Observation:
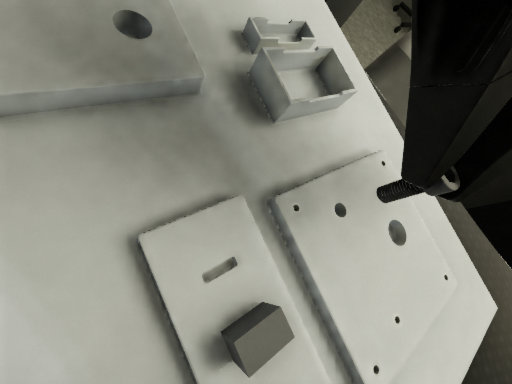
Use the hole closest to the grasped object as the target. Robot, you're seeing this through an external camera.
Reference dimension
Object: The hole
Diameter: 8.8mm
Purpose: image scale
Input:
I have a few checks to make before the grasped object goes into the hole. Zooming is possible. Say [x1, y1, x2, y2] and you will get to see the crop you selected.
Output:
[280, 110, 430, 260]
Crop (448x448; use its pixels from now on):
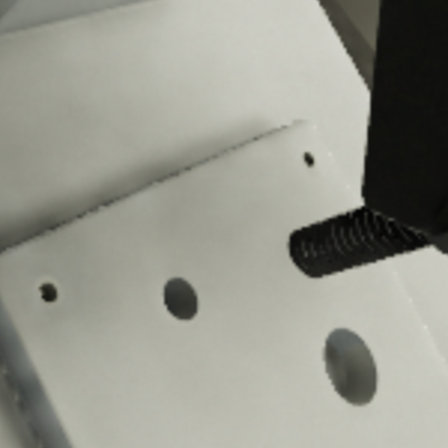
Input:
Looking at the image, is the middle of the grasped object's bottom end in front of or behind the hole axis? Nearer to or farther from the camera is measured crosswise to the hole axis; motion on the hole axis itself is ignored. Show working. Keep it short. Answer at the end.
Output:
Leading end at (305, 254), hole at (181, 298)
Gap along the axis ≈ 31.5 mm
Pushed straight in, it lands at (165, 298)
Its miss has a component of 15.1 px toward the viewer
Scale that way ≈ 3.63 px/mm
Offset = 15.1 / 3.63 = 4.2 mm
Answer: In front
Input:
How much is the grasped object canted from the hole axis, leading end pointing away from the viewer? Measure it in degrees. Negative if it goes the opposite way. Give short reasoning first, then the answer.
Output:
If it were straight, the grasped object would be seen about 56° from end-on
It's seen about 56° from end-on
Its back end leans 56 - 56 = 0°
Answer: 0
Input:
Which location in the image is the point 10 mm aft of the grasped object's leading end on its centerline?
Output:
(366, 234)
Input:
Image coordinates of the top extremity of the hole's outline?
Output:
(173, 277)
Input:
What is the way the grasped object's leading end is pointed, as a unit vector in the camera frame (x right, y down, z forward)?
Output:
[-0.41, 0.30, 0.86]
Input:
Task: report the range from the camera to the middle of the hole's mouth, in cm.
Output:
14.7 cm
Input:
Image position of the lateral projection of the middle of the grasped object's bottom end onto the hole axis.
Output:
(323, 254)
